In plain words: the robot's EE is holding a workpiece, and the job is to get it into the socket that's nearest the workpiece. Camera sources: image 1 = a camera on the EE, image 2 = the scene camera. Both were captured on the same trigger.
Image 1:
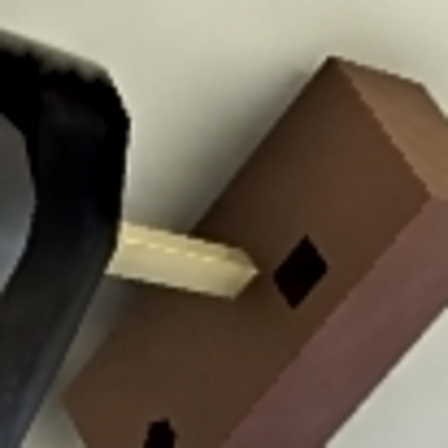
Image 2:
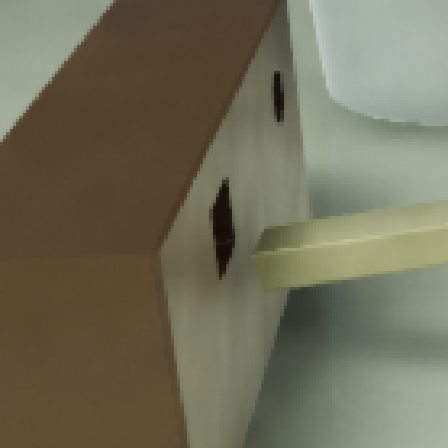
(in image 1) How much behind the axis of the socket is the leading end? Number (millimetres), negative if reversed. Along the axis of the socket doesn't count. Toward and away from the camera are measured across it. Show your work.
Image 1: leading end at [236, 273], socket at [300, 272]
Image 2: leading end at [265, 259], socket at [223, 227]
Let g be the gap along the axis, d the offset away from image 1's camera, and s the offset downward in image 1
s ≈ 2.0 mm
In image 1 it looks 8.2 mm out along the axis: 0.7 g + 0.71 d = 8.2
In image 2 it looks 3.7 mm out along the axis: 0.98 g + 0.18 d + 0.1 s = 3.7
Solving: g = 1.8 mm, d = 9.8 mm
Answer: +9.8
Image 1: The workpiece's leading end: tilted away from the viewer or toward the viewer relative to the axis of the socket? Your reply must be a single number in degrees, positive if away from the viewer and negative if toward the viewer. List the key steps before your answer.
Leading end at [236, 273]
20 mm back along its center line: [150, 256]
If it were straight, that would be at [127, 249]
The difference has a component of 21.3 px toward the viewer
At about 5.21 px/mm, that's 21.3 / 5.21 = 4.1 mm
Its back end leans asin(4.1 / 20) = 12° that way, so its leading end points away from the viewer
Answer: +12
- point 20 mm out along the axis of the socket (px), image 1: [191, 248]
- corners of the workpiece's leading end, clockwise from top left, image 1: [241, 248], [258, 269], [232, 299], [215, 277]
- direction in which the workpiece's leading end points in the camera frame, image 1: [0.60, 0.10, 0.80]
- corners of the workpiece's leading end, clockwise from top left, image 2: [266, 226], [278, 264], [264, 294], [250, 254]
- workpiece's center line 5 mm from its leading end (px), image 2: [315, 251]
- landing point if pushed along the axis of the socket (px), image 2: [246, 260]
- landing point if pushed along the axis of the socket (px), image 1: [246, 275]
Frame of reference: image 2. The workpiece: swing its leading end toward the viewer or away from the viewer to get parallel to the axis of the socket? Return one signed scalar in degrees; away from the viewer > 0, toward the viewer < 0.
-10
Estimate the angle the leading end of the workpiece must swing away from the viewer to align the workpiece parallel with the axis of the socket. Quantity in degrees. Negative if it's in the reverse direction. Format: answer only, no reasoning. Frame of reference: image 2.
-10
